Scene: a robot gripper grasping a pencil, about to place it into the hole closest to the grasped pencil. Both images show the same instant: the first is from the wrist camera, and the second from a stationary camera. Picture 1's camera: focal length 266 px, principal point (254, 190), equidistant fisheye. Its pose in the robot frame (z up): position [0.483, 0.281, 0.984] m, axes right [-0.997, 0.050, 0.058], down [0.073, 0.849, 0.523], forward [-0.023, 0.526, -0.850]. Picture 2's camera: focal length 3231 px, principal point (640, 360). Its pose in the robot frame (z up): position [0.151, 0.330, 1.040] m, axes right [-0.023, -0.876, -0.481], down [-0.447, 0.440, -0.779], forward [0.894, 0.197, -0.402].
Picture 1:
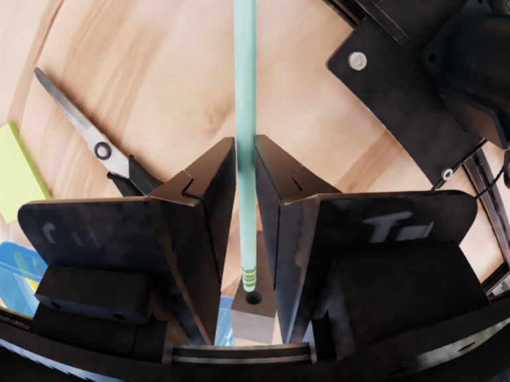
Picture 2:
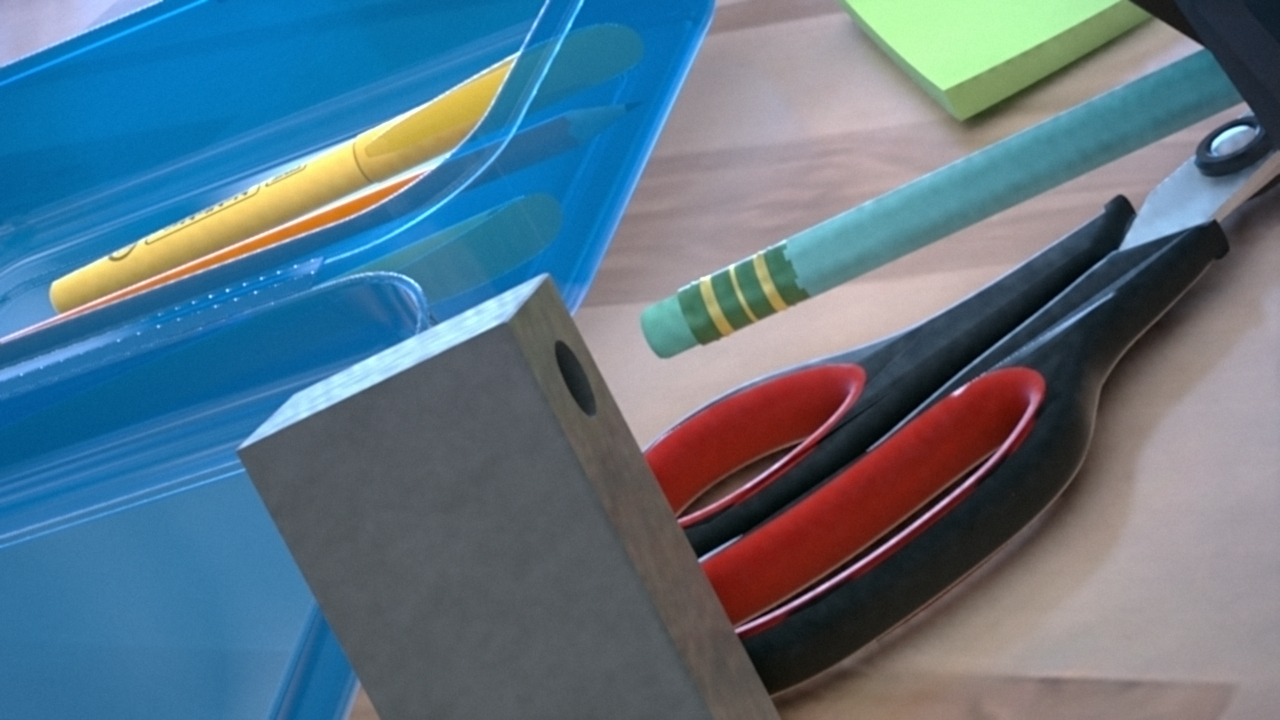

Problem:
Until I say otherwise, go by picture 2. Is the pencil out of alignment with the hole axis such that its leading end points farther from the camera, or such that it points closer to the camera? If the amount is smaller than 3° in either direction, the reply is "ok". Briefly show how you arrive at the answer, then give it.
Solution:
If it were straight, the pencil would be seen about 76° from end-on
It's seen about 77° from end-on
Its back end leans 77 - 76 = 1° farther from the camera, so its leading end points closer to the camera
Final answer: ok

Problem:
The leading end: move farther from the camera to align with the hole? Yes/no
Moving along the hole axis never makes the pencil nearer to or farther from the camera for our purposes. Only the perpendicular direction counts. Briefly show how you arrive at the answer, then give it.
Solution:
Picture 2: leading end at (649, 337), hole at (575, 378)
Picture 1: leading end at (249, 288), hole at (253, 297)
Let g be the gap along the axis, d the offset away from picture 2's camera, and s the offset downward in picture 2
s ≈ -0.7 mm
In picture 2 it looks 9.8 mm out along the axis: 0.96 g + 0.27 d = 9.8
In picture 1 it looks -2.5 mm across the axis (right is positive): -0.93 d + 0.36 s = -2.5
Solving: g = 9.5 mm, d = 2.4 mm
Final answer: no

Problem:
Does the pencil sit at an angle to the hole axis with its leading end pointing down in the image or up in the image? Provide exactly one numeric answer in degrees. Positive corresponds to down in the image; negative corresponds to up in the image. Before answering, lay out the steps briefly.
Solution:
Leading end at (649, 337)
50 mm back along its center line: (1044, 157)
If it were straight, that would be at (1040, 151)
The difference has a component of 6.6 px down in the image
At about 8.92 px/mm, that's 6.6 / 8.92 = 0.7 mm
Its back end leans asin(0.7 / 50) = 1° that way, so its leading end points up in the image
Final answer: -1
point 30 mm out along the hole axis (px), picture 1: (253, 264)
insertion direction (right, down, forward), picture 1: [-0.01, 0.85, 0.52]
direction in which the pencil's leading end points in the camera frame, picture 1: [0.00, 0.86, 0.51]
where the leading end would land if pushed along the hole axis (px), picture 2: (578, 371)
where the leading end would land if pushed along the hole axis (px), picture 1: (249, 297)
